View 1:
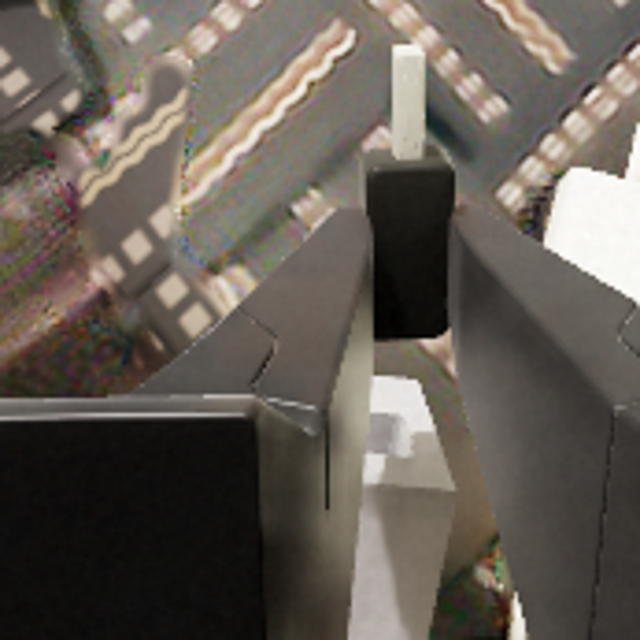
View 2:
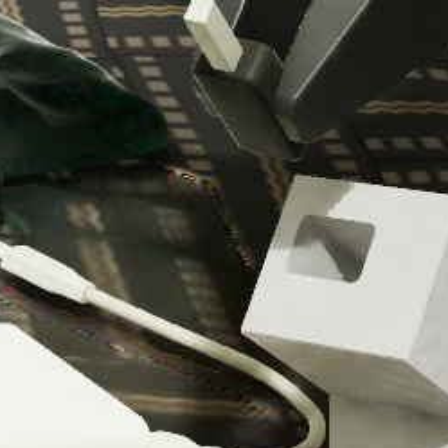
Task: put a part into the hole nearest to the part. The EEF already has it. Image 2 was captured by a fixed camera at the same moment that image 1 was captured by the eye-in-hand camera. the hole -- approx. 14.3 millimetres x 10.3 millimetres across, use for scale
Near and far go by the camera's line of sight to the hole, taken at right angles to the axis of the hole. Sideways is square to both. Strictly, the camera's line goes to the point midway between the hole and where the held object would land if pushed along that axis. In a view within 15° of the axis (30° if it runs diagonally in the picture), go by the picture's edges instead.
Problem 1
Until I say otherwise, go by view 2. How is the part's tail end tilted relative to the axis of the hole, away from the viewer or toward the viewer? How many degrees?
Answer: toward, 6.7°
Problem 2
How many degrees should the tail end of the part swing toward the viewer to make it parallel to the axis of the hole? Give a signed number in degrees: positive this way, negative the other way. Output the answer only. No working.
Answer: -6.7
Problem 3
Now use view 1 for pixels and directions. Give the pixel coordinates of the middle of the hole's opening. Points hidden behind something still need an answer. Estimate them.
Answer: x=362, y=430
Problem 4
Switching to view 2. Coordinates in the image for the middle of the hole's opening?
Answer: x=330, y=248
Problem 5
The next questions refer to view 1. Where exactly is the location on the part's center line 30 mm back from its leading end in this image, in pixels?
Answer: x=408, y=107
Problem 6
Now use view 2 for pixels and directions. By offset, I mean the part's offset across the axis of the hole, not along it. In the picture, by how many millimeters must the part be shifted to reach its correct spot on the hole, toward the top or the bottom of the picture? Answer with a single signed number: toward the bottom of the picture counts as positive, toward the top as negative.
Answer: +7.9 mm
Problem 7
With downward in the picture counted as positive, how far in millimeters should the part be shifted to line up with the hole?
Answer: +7.9 mm
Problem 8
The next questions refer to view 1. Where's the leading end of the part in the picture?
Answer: x=404, y=327
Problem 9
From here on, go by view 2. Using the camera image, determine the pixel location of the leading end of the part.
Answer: x=279, y=139
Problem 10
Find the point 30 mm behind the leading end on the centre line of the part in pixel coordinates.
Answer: x=215, y=33
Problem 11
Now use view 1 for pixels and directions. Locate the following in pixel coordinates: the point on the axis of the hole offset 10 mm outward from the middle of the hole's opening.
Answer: x=374, y=366
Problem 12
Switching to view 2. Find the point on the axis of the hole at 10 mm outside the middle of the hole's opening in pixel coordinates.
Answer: x=299, y=223
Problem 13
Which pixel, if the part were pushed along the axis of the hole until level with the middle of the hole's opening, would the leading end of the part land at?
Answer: x=343, y=194
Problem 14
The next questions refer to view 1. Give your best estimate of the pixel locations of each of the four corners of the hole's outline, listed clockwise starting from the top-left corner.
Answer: x=310, y=405, x=404, y=414, x=417, y=457, x=315, y=448
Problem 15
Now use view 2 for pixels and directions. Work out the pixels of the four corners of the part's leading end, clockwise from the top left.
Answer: x=256, y=113, x=319, y=126, x=303, y=166, x=239, y=152
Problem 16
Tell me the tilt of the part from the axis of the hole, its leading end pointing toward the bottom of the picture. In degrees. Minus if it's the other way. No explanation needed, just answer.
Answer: 10.3
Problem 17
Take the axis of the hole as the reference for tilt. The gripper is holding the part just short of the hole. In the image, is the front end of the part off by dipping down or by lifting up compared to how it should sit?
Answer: down
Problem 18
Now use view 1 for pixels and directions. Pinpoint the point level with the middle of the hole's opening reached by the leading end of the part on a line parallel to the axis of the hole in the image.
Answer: x=377, y=472
